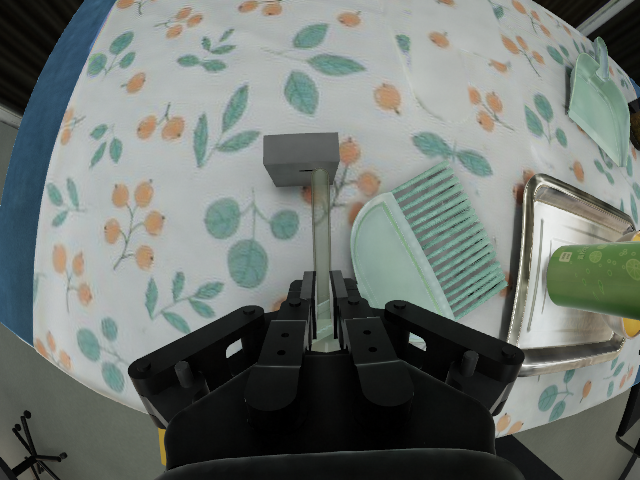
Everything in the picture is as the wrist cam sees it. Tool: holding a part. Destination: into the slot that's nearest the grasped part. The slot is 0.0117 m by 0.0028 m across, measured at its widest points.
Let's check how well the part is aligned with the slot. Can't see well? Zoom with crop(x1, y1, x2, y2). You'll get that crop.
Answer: crop(270, 140, 370, 240)
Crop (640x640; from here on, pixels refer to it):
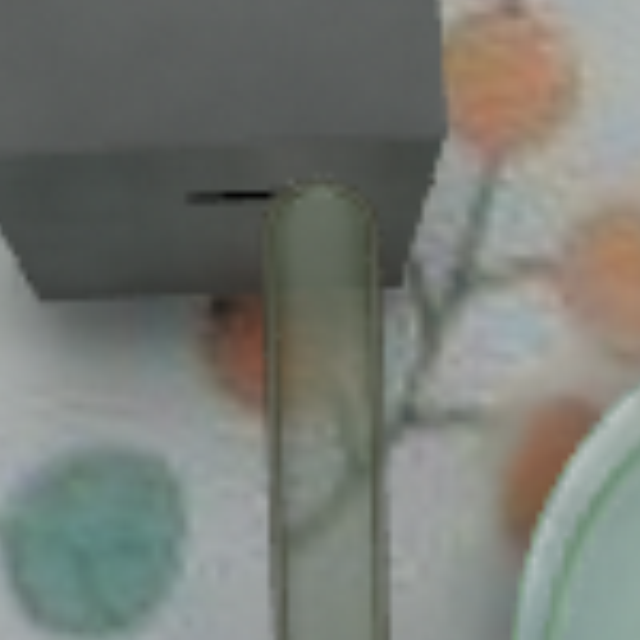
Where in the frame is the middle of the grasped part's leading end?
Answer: (318, 178)
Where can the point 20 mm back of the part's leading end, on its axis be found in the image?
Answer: (324, 396)
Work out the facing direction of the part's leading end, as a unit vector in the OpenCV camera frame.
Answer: [-0.03, -1.00, 0.02]
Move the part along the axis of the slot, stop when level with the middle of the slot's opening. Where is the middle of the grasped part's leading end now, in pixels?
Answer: (318, 178)
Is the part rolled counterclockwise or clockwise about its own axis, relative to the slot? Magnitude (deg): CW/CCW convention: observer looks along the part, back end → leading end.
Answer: 1° counterclockwise
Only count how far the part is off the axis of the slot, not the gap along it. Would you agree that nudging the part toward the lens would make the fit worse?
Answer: Yes
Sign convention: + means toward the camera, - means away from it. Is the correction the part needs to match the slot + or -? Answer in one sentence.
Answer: The correction is -.
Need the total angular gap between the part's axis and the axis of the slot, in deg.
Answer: 1
